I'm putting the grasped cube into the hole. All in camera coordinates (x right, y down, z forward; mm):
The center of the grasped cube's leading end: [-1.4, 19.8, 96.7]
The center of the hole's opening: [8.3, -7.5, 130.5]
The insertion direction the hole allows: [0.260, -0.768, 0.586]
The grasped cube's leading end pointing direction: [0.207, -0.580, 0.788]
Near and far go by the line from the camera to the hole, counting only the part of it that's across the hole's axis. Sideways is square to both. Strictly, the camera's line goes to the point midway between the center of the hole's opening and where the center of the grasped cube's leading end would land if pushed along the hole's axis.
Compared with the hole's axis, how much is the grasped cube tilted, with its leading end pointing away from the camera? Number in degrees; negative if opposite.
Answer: 16
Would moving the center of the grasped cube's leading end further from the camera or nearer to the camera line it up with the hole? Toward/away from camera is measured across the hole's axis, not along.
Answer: Further
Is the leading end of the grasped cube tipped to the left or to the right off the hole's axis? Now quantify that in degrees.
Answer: 0°
